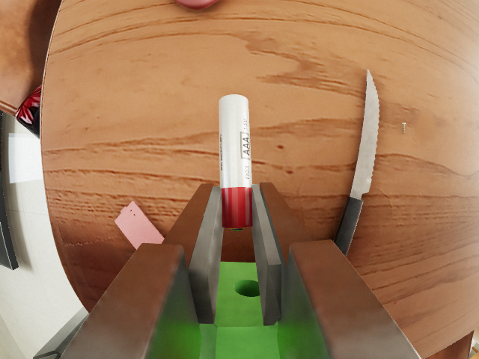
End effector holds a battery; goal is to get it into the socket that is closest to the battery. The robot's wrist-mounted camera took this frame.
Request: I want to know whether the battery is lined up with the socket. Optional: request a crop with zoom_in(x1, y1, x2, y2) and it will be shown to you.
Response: zoom_in(50, 99, 310, 359)
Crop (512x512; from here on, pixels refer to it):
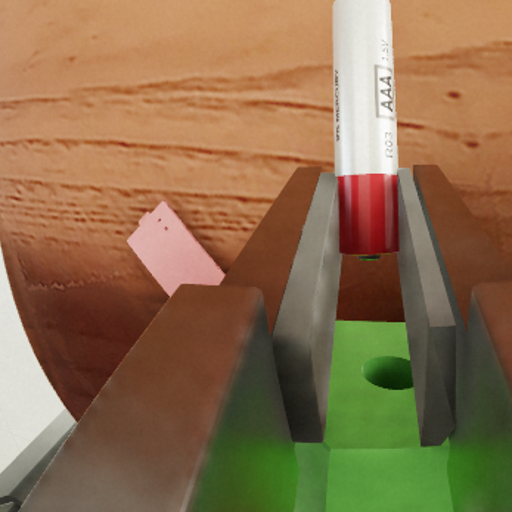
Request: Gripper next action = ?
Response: Tilt the battery's back end 8 degrees right and 13 degrees toward the camera, pivoting on its leading end. Shift the battery 0.0066 m right and 0.0121 m away from the camera. Then slide it straight in.
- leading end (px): (369, 259)
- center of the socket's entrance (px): (392, 372)
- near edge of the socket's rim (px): (391, 389)
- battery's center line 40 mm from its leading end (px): (362, 25)
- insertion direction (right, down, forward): [-0.10, 0.99, 0.10]
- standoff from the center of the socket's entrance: 0.0288 m
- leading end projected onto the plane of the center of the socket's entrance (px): (354, 402)
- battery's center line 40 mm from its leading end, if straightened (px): (393, 8)
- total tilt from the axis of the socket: 15 degrees
